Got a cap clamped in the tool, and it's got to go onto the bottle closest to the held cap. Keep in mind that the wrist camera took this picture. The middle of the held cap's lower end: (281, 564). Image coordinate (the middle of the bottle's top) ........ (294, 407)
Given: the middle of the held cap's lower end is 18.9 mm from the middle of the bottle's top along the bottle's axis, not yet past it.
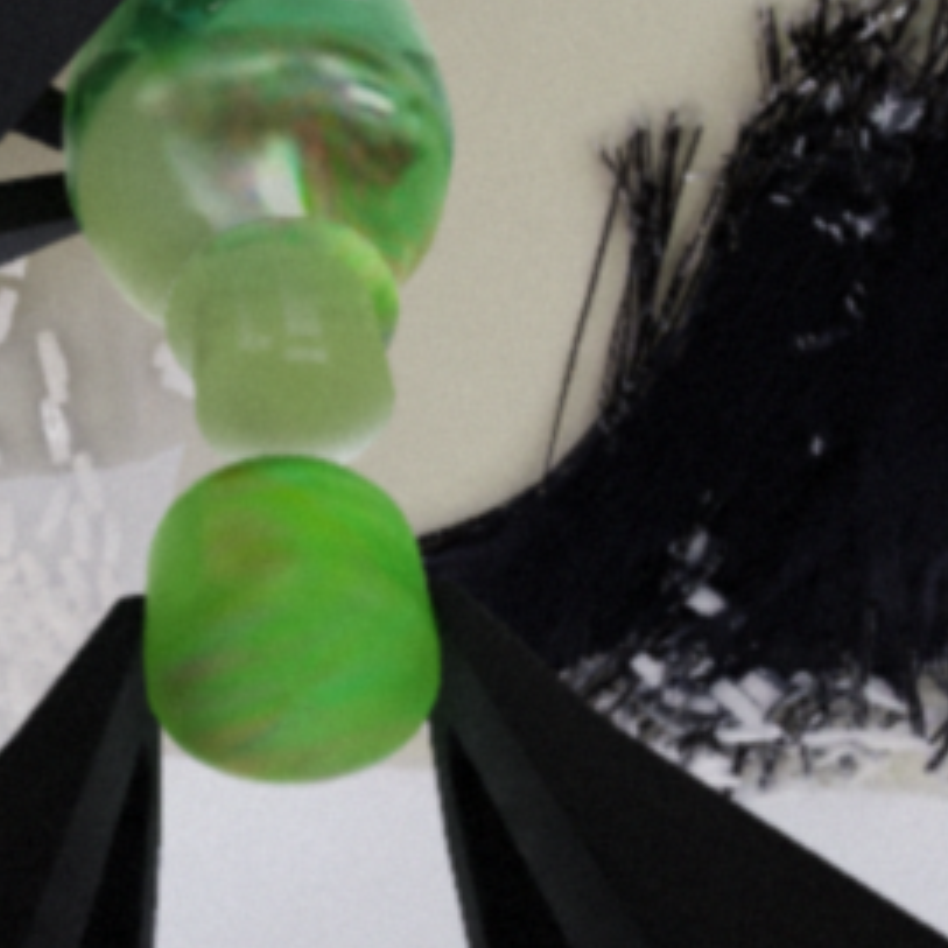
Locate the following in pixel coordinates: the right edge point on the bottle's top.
(396, 395)

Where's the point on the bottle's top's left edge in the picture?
(195, 419)

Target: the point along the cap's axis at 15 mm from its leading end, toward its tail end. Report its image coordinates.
(289, 658)

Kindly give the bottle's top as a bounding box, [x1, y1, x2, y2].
[195, 328, 394, 477]

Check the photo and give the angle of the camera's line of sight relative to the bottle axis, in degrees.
42.7°

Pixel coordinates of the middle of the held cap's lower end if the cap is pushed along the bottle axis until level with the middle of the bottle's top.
(268, 446)

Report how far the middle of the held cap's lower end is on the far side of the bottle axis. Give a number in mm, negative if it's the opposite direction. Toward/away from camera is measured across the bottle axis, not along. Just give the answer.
6.0

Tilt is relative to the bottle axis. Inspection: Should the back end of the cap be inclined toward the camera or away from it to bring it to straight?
The back end should be inclined 11.9° away from the camera.

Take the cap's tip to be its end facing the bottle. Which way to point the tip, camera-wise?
Toward the camera.

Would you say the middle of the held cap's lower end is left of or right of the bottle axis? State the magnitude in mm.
Left, 3.8 mm
